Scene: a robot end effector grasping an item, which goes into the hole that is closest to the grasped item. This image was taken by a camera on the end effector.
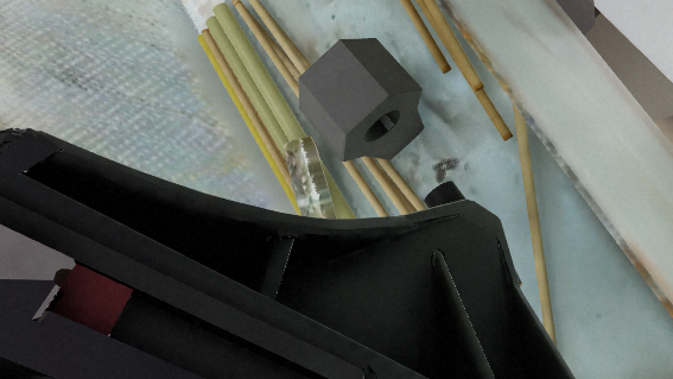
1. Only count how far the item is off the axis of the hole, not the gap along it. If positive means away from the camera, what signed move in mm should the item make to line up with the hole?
+4.6 mm

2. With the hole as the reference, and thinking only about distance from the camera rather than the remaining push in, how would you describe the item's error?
Closer to the camera than the target

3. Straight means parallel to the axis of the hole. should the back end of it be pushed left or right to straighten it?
right

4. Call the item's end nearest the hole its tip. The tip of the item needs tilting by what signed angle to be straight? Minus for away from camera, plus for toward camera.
+6°

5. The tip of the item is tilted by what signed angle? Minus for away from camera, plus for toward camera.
-6°

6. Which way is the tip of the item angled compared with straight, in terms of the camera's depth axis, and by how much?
Away from the camera, 6°
